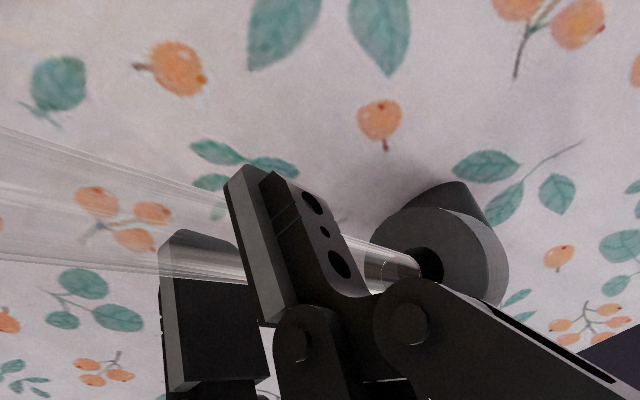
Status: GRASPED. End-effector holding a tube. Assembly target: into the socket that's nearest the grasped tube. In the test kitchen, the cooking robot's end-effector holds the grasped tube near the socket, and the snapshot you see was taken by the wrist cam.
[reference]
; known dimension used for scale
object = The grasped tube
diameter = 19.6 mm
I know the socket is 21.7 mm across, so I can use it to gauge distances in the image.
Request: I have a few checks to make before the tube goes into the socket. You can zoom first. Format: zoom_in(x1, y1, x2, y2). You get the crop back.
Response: zoom_in(320, 190, 470, 340)
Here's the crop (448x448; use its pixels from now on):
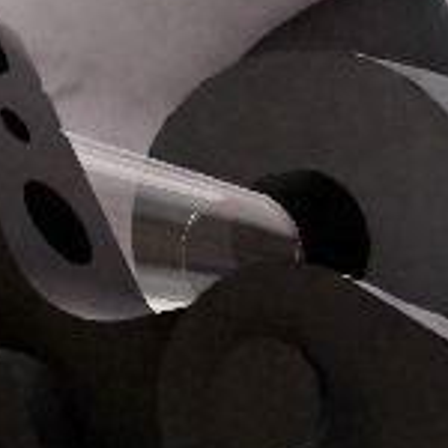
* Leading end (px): [239, 257]
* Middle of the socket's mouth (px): [297, 240]
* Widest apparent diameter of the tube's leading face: 137 px
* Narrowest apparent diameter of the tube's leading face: 125 px
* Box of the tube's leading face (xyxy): [178, 190, 304, 327]
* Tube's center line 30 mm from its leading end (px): [137, 236]
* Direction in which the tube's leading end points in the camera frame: [0.58, 0.24, 0.78]
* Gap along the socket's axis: 8 mm
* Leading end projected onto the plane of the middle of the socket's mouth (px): [264, 254]

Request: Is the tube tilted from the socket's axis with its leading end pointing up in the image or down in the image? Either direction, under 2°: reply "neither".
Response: Down

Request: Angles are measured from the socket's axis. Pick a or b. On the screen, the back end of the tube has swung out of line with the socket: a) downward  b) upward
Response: b

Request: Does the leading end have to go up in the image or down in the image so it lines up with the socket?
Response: Up

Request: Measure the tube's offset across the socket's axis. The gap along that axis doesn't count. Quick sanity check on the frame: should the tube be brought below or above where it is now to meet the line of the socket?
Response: Above

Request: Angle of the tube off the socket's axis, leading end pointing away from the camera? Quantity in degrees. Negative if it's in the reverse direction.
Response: 2

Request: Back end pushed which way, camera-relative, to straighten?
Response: Away from the camera.

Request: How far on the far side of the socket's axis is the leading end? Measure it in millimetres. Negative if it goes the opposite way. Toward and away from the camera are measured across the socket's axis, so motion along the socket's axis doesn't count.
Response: 6

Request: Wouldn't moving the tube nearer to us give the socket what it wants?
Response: Yes
